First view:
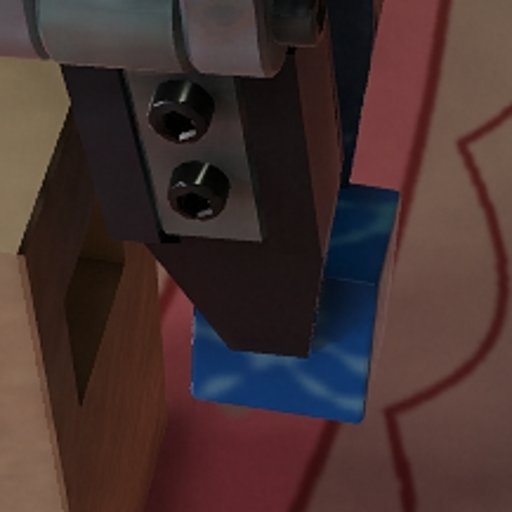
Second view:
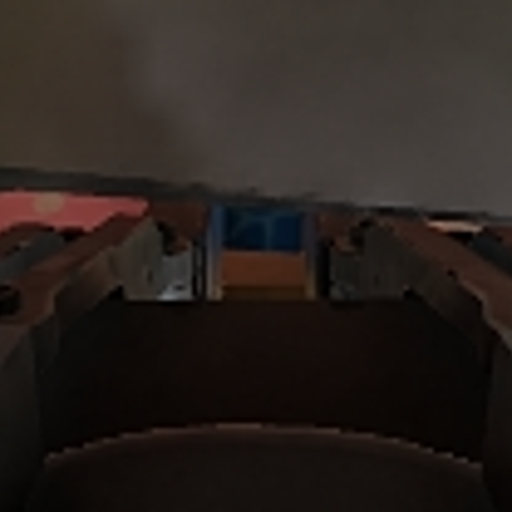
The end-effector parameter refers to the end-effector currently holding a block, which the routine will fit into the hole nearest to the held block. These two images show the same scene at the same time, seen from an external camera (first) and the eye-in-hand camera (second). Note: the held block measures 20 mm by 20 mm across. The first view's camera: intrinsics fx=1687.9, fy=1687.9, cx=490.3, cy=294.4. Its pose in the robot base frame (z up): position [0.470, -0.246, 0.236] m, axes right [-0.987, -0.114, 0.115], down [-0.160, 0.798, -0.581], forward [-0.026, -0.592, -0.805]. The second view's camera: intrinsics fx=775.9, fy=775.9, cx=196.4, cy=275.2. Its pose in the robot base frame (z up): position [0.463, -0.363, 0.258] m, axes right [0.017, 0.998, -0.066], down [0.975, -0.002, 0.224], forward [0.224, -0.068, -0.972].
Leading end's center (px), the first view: [210, 279]
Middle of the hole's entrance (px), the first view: [96, 280]
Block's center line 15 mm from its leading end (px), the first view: [340, 299]
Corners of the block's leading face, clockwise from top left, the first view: [232, 161], [225, 299], [188, 401], [193, 256]
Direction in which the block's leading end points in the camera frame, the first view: [-0.99, -0.15, -0.01]
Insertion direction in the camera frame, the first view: [-0.99, -0.16, -0.03]
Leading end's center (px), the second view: [269, 244]
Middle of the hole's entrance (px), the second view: [267, 295]
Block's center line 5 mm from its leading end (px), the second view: [269, 223]
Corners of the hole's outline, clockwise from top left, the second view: [223, 284], [309, 284], [316, 307], [219, 307]
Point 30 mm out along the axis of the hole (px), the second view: [267, 172]
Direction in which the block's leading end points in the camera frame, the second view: [0.01, 0.97, 0.24]
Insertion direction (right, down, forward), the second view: [0.02, 0.97, 0.22]
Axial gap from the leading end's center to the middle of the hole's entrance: 13.6 mm
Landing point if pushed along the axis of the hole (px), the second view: [269, 299]
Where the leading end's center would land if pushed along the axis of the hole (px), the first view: [93, 260]

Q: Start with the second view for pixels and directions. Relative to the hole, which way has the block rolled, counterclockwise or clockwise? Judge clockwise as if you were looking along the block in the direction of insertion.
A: Clockwise

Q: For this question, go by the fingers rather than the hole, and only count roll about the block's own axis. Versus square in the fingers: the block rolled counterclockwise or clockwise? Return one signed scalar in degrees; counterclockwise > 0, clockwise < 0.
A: -17

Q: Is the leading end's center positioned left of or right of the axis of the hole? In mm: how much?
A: 0.5 mm right

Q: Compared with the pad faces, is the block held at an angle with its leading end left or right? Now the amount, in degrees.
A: Can't tell exactly from this view: probably between 15 degrees left and 21 degrees right. I'd look again from closer, or from another side.

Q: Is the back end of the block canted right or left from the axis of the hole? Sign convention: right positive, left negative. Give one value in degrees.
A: 0

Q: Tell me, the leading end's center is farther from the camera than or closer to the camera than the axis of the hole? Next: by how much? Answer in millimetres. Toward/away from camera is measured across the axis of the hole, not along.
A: 4.4 mm closer
